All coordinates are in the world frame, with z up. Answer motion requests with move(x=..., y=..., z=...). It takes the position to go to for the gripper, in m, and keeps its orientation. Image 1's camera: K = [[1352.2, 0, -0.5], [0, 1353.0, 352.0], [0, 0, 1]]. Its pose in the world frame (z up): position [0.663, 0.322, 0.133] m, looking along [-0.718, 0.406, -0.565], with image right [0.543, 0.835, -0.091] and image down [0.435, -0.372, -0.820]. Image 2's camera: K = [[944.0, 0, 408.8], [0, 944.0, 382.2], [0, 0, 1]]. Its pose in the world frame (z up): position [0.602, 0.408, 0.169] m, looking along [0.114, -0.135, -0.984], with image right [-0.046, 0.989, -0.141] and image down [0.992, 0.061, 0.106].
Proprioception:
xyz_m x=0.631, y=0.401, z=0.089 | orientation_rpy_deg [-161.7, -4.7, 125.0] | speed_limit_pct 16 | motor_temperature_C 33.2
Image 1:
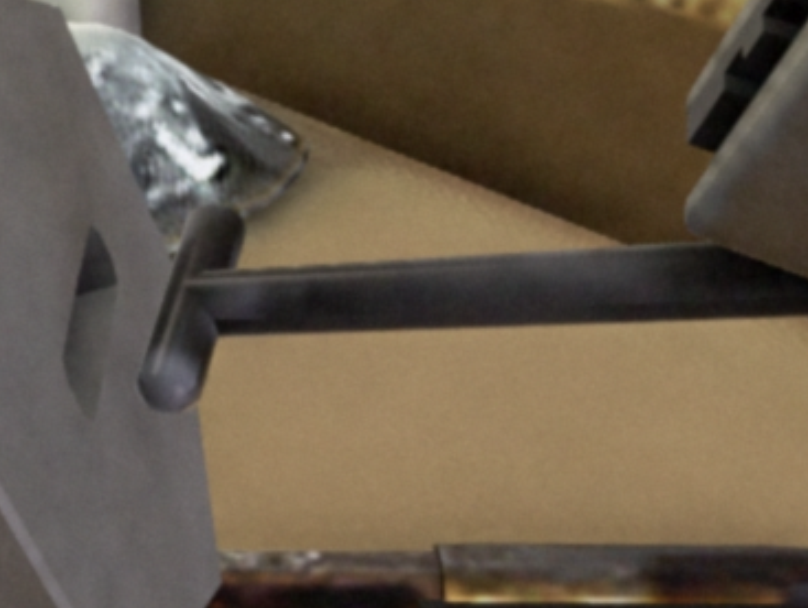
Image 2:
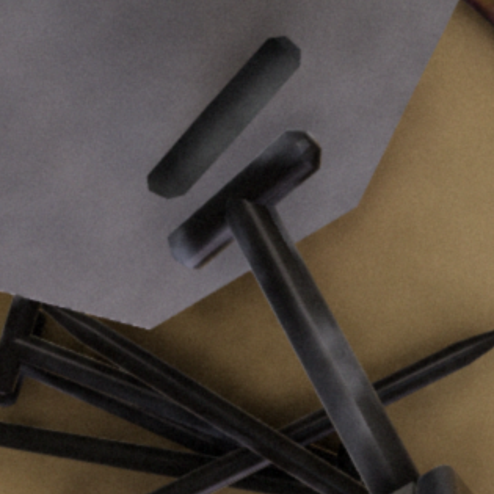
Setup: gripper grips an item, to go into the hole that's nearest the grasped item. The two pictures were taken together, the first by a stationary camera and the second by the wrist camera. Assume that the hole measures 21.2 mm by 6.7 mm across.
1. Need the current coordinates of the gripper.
x=0.631, y=0.401, z=0.089
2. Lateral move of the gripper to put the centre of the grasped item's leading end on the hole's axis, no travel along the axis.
move(x=0.629, y=0.403, z=0.088)
